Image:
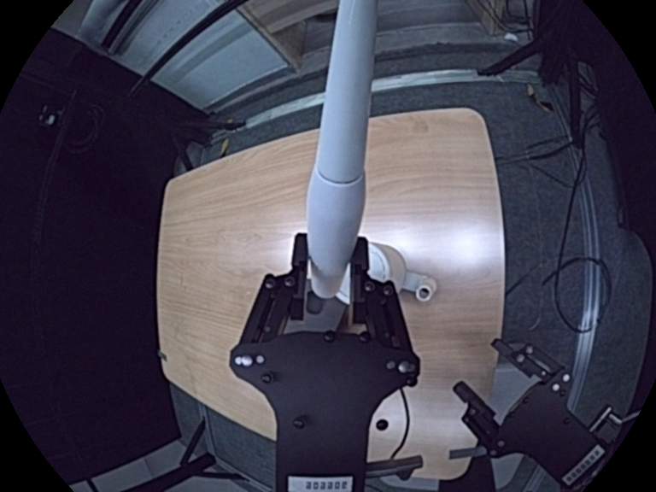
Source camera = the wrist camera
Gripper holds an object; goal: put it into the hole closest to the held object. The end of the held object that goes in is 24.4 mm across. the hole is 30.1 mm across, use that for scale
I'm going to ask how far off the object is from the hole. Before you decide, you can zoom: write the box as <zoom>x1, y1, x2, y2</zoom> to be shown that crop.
<zoom>270, 250, 380, 360</zoom>
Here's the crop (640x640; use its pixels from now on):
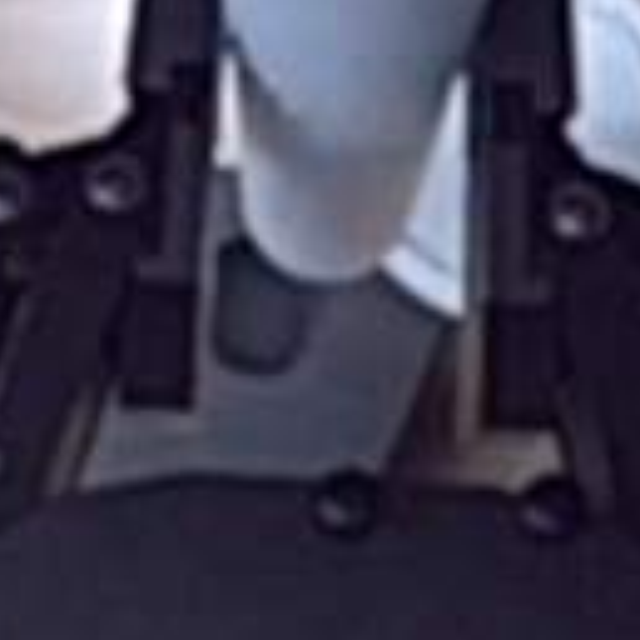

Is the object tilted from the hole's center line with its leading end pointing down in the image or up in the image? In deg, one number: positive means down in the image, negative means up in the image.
+1.5

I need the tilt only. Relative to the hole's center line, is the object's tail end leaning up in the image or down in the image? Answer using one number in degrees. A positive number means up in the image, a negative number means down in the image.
+1.5

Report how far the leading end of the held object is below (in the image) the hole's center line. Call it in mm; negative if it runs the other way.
-1

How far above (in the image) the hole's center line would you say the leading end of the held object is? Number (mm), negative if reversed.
+1

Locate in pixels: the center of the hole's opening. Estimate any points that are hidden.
[257, 304]

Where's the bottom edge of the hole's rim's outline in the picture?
[256, 376]

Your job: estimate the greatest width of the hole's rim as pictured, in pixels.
143 px

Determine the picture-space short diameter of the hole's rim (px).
138 px

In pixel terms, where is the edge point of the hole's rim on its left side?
[186, 301]

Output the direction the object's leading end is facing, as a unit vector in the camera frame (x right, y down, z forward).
[-0.03, 0.40, 0.92]

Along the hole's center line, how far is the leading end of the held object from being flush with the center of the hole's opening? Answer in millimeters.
Unclear from nearly end-on: about 90 to 121 mm. A look from the side would help.

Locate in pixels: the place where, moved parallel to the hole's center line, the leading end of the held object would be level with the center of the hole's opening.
[228, 300]
